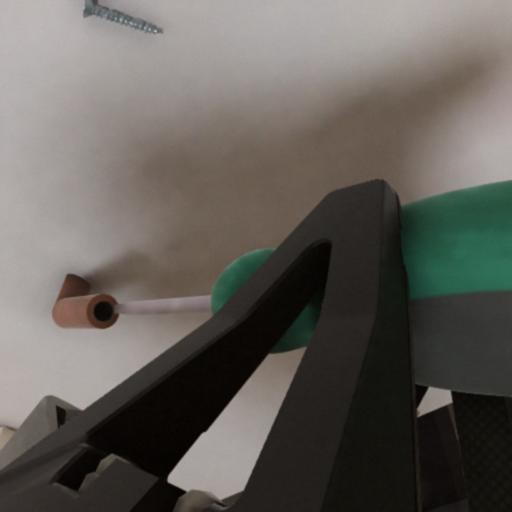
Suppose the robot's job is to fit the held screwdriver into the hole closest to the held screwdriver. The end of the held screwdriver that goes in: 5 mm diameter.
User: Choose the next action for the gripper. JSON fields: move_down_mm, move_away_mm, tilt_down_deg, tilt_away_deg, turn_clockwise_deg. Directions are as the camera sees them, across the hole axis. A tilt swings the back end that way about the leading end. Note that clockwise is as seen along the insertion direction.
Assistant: {"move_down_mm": 0.5, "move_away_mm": 1.9, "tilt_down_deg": 0, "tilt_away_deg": 0, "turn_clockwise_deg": 0}
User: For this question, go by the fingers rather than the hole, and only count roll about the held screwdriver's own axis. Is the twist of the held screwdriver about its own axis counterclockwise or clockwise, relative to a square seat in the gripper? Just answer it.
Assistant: Counterclockwise
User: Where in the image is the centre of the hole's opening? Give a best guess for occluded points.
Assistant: [103, 311]
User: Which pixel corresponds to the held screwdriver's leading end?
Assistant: [114, 309]
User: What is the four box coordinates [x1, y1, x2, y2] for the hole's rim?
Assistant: [93, 301, 112, 321]
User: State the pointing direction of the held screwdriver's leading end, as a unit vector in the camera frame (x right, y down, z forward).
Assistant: [-0.64, 0.11, 0.76]
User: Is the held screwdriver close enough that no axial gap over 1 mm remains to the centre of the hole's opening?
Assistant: No
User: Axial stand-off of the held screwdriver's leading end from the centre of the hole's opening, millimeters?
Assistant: 14.1 mm
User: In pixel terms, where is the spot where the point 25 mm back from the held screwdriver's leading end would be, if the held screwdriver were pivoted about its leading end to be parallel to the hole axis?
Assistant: [145, 307]
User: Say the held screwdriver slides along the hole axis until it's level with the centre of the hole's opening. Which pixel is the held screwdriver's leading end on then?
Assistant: [98, 310]
